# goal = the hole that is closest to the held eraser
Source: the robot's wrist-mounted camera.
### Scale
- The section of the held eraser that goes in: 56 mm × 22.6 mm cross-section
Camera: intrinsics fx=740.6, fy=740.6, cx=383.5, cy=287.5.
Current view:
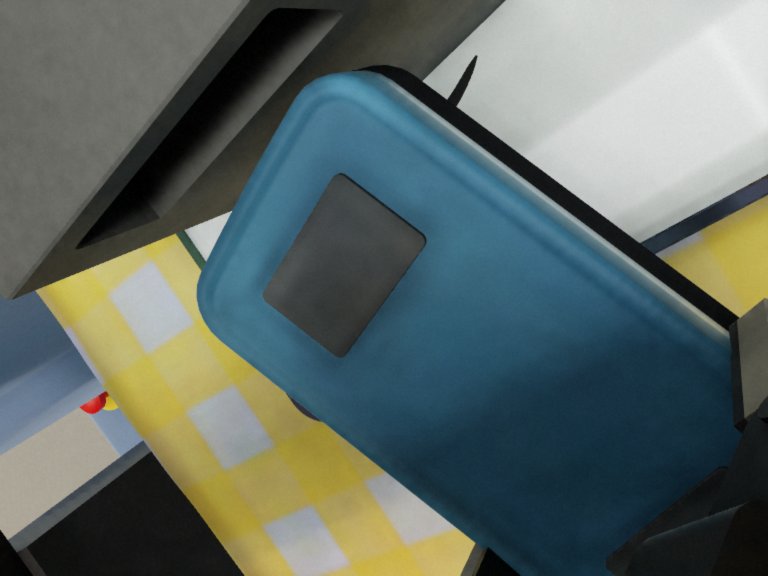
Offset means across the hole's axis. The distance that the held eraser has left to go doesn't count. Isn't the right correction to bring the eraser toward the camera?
Yes
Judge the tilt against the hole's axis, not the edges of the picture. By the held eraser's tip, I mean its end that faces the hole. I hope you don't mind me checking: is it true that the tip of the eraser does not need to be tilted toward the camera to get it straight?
No
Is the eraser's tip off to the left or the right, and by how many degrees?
The left, 13°
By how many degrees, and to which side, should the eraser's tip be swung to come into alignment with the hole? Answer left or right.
13 degrees, right
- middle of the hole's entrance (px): (205, 134)
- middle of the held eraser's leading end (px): (270, 177)
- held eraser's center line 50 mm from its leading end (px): (493, 349)
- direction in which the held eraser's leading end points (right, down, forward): [-0.79, -0.61, 0.07]
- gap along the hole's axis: 9.5 mm
